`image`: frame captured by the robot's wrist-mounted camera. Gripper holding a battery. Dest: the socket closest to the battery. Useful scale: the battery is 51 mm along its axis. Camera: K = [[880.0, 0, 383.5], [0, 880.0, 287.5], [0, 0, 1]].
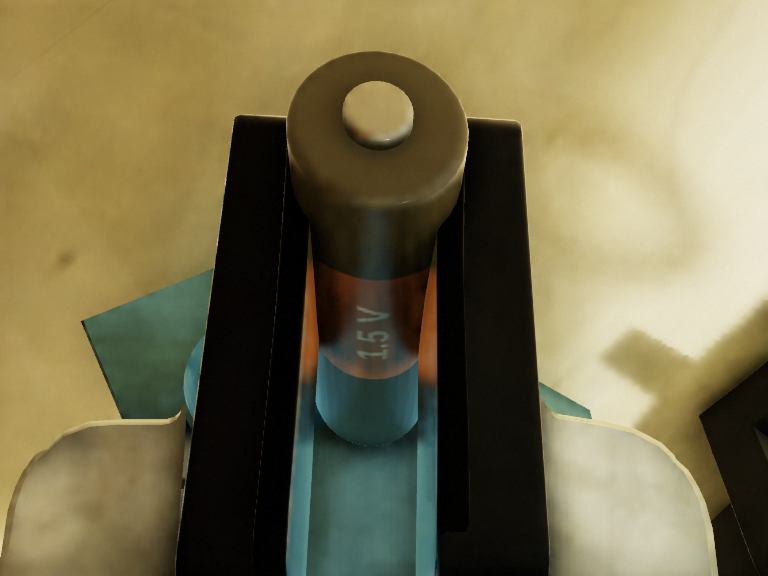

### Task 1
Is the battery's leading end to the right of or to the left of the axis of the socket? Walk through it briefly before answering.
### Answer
Leading end at (369, 392), socket at (260, 379)
Gap along the axis ≈ 0.5 mm
Pushed straight in, it lands at (369, 394)
Its miss has a component of 108.5 px to the right
Scale that way ≈ 8.27 px/mm
Offset = 108.5 / 8.27 = 13.1 mm
=> right
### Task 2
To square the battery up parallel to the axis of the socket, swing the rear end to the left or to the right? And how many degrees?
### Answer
0 degrees
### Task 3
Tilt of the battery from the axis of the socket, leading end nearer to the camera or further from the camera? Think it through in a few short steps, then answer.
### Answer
Leading end at (369, 392)
50 mm back along its center line: (394, 133)
If it were straight, that would be at (391, 82)
The difference has a component of 49.2 px nearer to the camera
At about 10.06 px/mm, that's 49.2 / 10.06 = 4.9 mm
Its rear end leans asin(4.9 / 50) = 6° that way, so its leading end points further from the camera
=> further
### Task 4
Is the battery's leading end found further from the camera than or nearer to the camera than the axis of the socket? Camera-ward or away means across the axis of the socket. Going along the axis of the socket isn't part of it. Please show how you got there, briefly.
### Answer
Leading end at (369, 392), socket at (260, 379)
Gap along the axis ≈ 0.5 mm
Pushed straight in, it lands at (369, 394)
Its miss has a component of 19.8 px nearer to the camera
Scale that way ≈ 7.37 px/mm
Offset = 19.8 / 7.37 = 2.7 mm
=> nearer
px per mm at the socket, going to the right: 8.3
